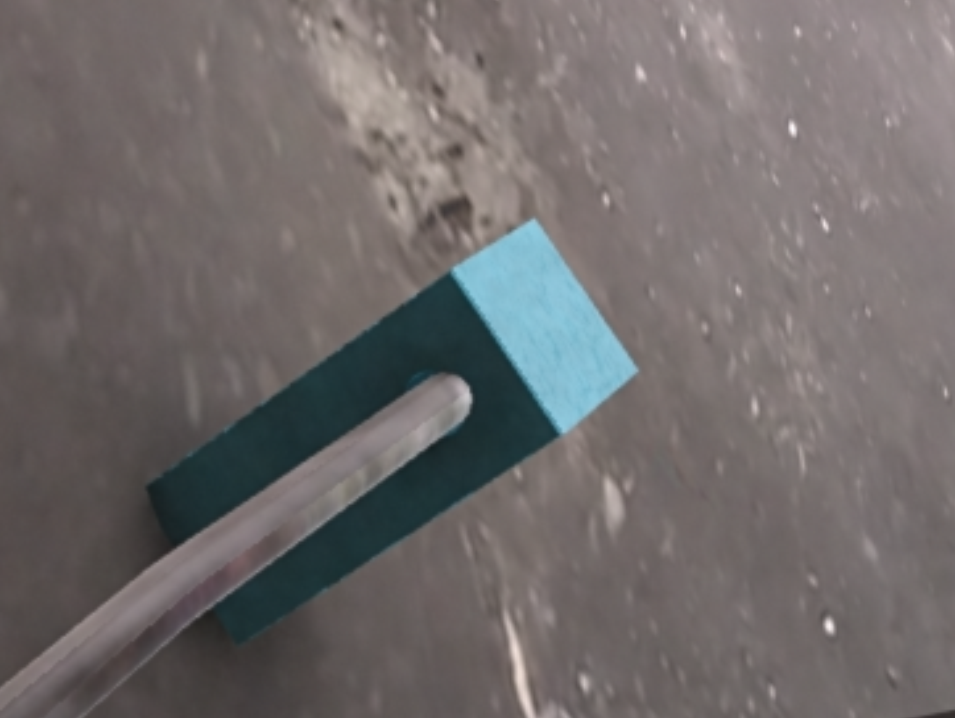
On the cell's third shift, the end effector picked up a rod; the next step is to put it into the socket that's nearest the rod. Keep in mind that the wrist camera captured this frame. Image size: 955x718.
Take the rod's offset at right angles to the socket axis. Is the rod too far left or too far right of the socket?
right

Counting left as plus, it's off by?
-6 mm

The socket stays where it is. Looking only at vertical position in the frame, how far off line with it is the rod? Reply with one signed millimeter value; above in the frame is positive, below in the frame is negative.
+4 mm
